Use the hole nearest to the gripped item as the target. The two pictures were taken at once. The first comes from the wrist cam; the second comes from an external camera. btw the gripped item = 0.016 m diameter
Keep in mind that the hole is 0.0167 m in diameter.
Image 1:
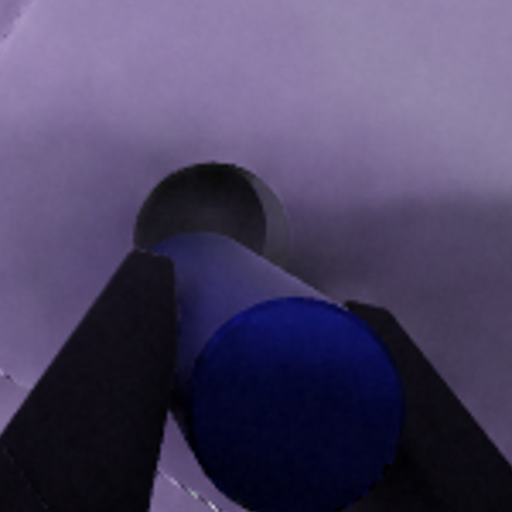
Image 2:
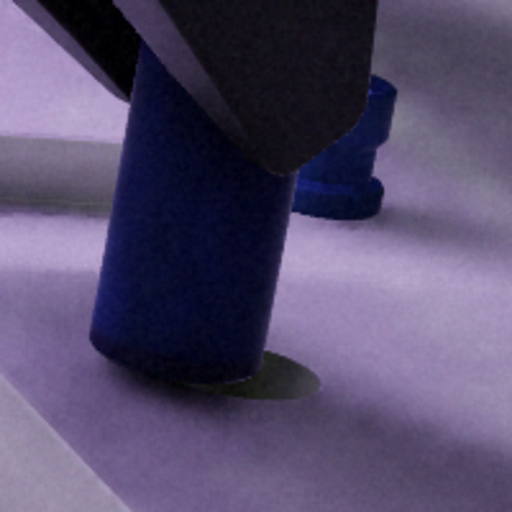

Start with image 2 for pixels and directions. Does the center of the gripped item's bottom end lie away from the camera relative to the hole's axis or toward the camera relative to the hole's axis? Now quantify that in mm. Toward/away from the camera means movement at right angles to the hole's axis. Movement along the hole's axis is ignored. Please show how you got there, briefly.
Leading end at (174, 355), hole at (231, 368)
Gap along the axis ≈ 1.6 mm
Pushed straight in, it lands at (171, 372)
Its miss has a component of 14.3 px toward the camera
Scale that way ≈ 3.16 px/mm
Offset = 14.3 / 3.16 = 4.5 mm
Answer: Toward, 4.5 mm

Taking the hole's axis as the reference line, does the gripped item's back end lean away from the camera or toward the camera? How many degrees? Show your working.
Leading end at (174, 355)
20 mm back along its center line: (212, 148)
If it were straight, that would be at (210, 148)
The difference has a component of 0.3 px toward the camera
At about 2.71 px/mm, that's 0.3 / 2.71 = 0.1 mm
Its back end leans asin(0.1 / 20) = 0° that way
Answer: 0 deg

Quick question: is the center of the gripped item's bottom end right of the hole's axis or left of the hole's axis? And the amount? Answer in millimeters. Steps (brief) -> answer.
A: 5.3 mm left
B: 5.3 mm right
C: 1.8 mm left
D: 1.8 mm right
Leading end at (174, 355), hole at (231, 368)
Gap along the axis ≈ 1.6 mm
Pushed straight in, it lands at (171, 372)
Its miss has a component of 58.1 px left
Scale that way ≈ 10.88 px/mm
Offset = 58.1 / 10.88 = 5.3 mm
Answer: A

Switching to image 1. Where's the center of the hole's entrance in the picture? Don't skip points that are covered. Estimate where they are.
(212, 241)

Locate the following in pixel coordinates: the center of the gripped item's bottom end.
(196, 305)

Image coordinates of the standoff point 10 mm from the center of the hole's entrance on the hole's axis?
(227, 251)

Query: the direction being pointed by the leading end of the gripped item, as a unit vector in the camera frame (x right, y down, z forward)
[-0.04, 0.02, 1.00]

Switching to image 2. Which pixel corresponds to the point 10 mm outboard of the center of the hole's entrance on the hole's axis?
(249, 266)

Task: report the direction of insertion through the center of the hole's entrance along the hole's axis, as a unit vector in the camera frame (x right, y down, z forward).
[-0.13, 0.95, 0.30]

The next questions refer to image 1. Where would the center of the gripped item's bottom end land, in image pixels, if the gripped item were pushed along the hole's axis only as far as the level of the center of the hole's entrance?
(194, 303)

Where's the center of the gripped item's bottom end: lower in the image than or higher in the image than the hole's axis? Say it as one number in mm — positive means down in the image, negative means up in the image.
6.7

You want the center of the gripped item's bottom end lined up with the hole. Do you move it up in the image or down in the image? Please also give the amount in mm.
Up, 6.7 mm
